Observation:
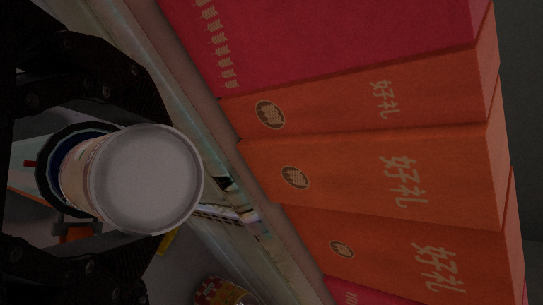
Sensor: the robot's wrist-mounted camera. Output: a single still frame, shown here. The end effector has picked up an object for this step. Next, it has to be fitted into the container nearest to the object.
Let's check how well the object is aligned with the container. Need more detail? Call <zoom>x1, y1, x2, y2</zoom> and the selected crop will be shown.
<zoom>20, 60, 260, 300</zoom>
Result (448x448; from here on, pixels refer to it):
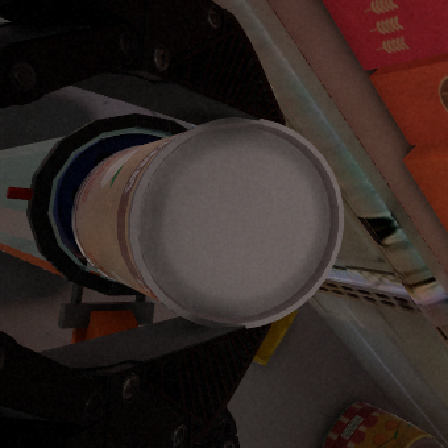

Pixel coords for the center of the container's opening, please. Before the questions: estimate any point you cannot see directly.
[142, 204]

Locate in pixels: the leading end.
[157, 215]

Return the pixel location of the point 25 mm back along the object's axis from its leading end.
[173, 216]

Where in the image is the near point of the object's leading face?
[72, 208]

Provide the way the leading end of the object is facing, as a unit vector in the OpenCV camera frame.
[-0.66, 0.04, 0.75]

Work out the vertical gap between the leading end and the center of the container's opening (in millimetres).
7

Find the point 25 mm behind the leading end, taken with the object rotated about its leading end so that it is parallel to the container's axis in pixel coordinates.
[179, 217]

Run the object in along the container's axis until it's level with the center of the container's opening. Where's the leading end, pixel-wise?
[151, 214]

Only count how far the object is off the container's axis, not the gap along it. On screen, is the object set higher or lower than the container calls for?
lower

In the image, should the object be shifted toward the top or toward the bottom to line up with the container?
Toward the top

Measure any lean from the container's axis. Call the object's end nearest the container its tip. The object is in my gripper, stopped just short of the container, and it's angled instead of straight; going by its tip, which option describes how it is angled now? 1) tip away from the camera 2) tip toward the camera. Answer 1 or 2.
1

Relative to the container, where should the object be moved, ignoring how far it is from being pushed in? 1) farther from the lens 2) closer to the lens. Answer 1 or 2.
2
